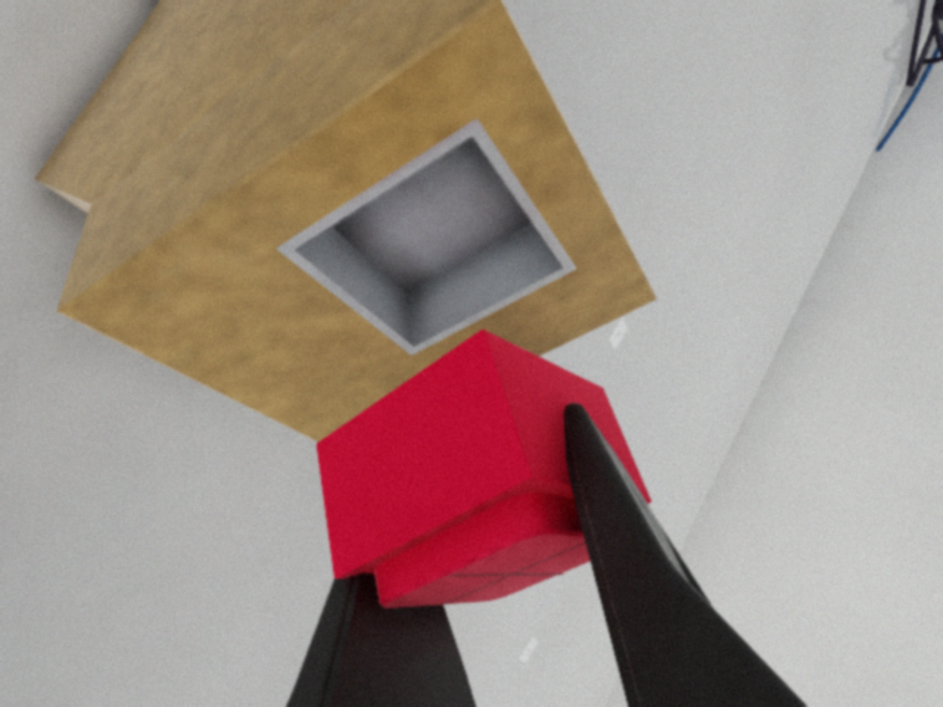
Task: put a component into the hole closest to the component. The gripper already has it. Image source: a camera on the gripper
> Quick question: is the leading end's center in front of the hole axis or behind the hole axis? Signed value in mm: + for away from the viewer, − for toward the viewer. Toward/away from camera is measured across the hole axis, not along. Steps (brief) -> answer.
Leading end at (466, 413), hole at (438, 259)
Gap along the axis ≈ 26.2 mm
Pushed straight in, it lands at (441, 289)
Its miss has a component of 30.4 px away from the viewer
Scale that way ≈ 4.14 px/mm
Offset = 30.4 / 4.14 = 7.3 mm
=> 7.3

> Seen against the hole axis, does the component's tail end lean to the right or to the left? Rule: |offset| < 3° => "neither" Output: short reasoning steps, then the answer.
Leading end at (466, 413)
20 mm back along its center line: (504, 544)
If it were straight, that would be at (492, 542)
The difference has a component of 10.8 px to the right
At about 7.56 px/mm, that's 10.8 / 7.56 = 1.4 mm
Its tail end leans asin(1.4 / 20) = 4° that way, so its leading end points to the left
=> right

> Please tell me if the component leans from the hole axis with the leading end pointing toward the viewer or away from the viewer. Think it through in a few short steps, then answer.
If it were straight, the component would be seen about 59° from end-on
It's seen about 65° from end-on
Its tail end leans 65 - 59 = 6° away from the viewer, so its leading end points toward the viewer
=> toward

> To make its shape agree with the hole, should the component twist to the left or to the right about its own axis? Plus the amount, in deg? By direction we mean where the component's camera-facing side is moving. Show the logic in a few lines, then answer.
Across its leading end, its midline runs from (394, 458) to (551, 361)
Matched to the hole, that would run from (382, 455) to (560, 367)
So it's rolled about 10° to the left
=> 10° right

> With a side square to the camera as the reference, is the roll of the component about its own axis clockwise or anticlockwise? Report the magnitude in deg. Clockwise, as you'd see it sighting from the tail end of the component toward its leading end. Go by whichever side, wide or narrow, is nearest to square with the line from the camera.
33° anticlockwise

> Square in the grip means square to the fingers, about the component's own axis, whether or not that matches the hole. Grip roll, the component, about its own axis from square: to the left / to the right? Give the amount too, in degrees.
10° left

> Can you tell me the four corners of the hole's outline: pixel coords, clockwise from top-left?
(293, 249), (471, 135), (563, 267), (413, 346)

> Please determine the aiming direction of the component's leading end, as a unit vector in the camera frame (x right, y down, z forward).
[-0.25, -0.82, 0.51]
